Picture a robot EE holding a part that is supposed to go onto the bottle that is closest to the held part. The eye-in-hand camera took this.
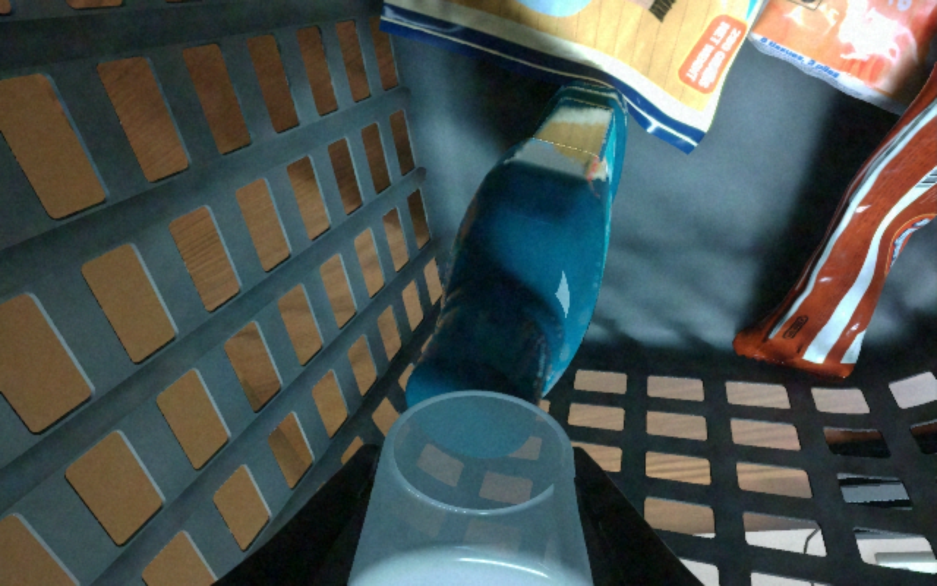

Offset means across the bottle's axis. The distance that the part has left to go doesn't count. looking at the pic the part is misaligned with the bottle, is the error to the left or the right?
to the right
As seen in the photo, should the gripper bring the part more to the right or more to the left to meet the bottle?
It should bring it more to the left.
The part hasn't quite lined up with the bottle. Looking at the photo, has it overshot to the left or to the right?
It has overshot to the right.
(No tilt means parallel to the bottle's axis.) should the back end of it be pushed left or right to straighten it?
left
